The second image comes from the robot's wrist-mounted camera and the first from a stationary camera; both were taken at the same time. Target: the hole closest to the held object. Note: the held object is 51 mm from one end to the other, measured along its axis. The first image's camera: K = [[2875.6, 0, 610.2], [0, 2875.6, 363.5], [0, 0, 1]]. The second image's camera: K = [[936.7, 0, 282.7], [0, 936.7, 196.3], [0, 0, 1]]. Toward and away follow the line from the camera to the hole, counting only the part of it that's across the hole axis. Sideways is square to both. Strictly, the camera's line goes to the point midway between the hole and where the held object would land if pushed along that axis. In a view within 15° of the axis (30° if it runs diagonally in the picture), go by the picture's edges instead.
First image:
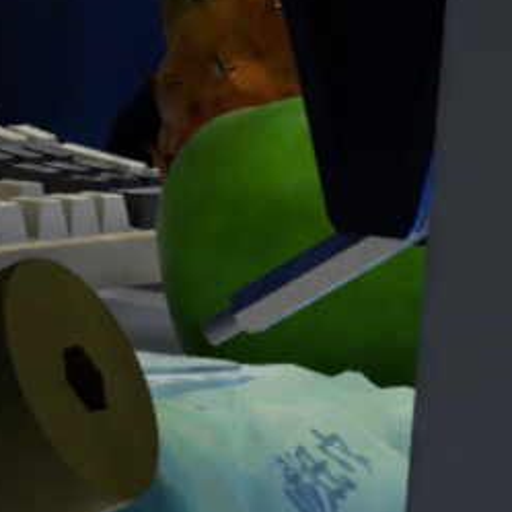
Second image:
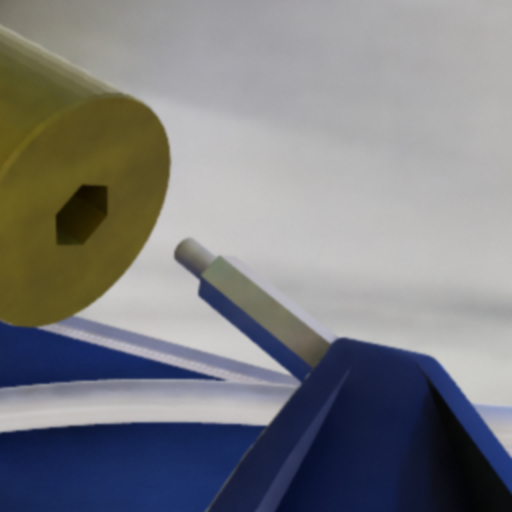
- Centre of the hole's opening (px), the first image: [84, 378]
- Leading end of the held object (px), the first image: [209, 334]
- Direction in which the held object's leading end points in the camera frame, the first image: [-0.82, 0.45, 0.36]
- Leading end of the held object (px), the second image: [182, 248]
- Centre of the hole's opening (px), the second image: [82, 215]
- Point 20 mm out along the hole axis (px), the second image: [215, 300]
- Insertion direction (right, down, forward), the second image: [-0.78, -0.43, 0.45]
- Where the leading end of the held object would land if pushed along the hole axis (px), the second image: [88, 189]
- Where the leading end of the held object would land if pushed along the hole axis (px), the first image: [100, 383]

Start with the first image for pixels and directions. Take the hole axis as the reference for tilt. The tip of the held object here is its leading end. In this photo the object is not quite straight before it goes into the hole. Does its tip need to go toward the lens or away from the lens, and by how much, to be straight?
Toward the lens, 3.7°

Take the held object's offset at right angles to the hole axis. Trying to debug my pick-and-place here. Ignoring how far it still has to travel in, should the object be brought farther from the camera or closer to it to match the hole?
Closer

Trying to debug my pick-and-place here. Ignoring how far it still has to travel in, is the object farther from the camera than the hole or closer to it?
Farther

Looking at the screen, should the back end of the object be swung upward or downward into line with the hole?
downward

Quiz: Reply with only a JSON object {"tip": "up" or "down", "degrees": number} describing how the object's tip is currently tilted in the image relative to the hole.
{"tip": "down", "degrees": 5.2}

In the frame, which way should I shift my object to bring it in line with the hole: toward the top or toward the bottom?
top

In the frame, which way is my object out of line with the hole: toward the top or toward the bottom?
bottom
